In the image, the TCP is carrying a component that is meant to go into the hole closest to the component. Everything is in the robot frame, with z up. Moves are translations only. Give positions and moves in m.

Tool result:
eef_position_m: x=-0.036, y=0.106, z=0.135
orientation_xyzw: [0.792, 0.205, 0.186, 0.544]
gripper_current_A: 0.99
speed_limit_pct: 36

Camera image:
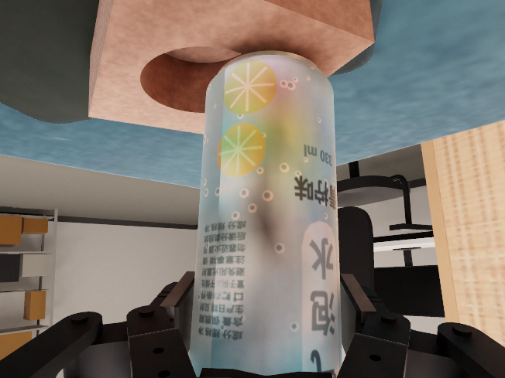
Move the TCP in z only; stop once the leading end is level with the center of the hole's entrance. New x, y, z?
x=-0.036, y=0.106, z=0.131

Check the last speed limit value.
36%

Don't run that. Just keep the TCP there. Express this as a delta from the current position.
x=0.000, y=0.000, z=0.000
